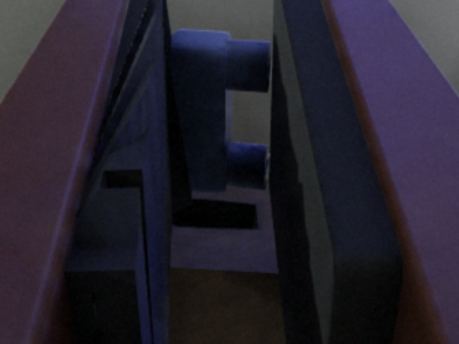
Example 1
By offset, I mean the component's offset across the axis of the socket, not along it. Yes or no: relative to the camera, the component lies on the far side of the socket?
No

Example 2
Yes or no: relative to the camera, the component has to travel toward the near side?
No

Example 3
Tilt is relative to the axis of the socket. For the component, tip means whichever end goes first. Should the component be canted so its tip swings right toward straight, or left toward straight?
Left

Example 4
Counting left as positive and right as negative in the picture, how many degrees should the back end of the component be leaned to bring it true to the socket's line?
-5°

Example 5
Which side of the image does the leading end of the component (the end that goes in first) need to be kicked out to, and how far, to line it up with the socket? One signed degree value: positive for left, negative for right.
5°

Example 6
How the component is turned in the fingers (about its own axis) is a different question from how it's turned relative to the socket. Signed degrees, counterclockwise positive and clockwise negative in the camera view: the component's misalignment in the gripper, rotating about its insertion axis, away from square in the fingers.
-8°

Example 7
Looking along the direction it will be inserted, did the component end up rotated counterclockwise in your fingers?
No

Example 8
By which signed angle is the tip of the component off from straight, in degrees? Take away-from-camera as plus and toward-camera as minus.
+12°

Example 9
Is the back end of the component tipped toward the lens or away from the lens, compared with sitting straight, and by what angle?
Toward the lens, 12°

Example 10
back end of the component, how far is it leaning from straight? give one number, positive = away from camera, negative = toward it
-12°

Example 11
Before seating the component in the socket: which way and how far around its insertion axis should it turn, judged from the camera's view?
counterclockwise 10°

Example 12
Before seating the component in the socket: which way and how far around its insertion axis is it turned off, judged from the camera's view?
clockwise 10°

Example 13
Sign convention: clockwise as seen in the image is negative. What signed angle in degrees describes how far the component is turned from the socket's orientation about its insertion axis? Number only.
-10
